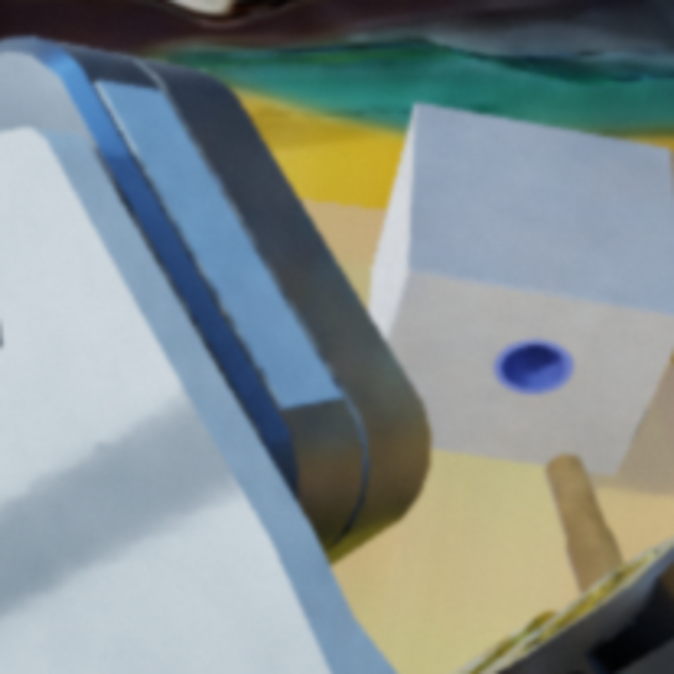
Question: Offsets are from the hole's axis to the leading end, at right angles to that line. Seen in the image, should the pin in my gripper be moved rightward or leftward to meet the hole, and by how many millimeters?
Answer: Leftward, 3.7 mm
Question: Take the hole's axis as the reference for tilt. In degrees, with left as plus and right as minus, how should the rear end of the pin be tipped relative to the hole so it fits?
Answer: +14°
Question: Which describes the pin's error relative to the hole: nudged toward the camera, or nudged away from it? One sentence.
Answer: It's nudged toward the camera.
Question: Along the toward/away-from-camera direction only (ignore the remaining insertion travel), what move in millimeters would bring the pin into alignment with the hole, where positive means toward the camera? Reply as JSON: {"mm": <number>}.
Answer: {"mm": -2.3}
